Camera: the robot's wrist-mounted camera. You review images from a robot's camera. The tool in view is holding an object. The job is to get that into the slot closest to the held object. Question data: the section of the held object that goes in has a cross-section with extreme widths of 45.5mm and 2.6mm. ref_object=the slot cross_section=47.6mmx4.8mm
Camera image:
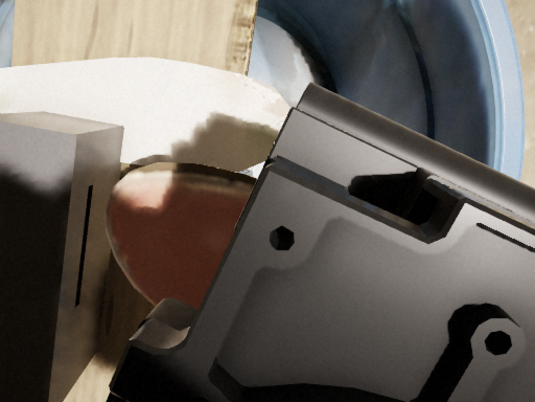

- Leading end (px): (111, 194)
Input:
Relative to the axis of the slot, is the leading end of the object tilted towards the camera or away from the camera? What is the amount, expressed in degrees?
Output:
Away, 8 degrees
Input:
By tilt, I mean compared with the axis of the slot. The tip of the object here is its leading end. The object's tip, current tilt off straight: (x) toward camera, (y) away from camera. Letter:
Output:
y
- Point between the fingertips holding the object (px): (324, 315)
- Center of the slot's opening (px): (83, 247)
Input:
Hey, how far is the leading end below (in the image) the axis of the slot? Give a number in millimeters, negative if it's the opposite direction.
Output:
-19.1
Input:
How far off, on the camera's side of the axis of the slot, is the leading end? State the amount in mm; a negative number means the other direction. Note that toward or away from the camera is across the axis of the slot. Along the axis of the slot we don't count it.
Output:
33.4
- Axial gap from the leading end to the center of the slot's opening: 15.1 mm
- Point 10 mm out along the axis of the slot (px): (110, 251)
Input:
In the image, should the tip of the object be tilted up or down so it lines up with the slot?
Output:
down
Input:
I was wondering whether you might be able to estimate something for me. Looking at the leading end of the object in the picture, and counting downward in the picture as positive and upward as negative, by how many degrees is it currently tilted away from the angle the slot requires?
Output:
-20°
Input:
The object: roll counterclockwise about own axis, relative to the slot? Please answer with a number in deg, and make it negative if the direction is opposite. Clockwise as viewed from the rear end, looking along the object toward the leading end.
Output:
-1
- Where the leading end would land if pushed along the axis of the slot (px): (63, 186)
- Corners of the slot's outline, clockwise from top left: (88, 186), (93, 184), (79, 303), (74, 308)
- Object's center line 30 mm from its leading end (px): (193, 242)
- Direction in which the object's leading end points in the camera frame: [-0.87, -0.49, 0.13]
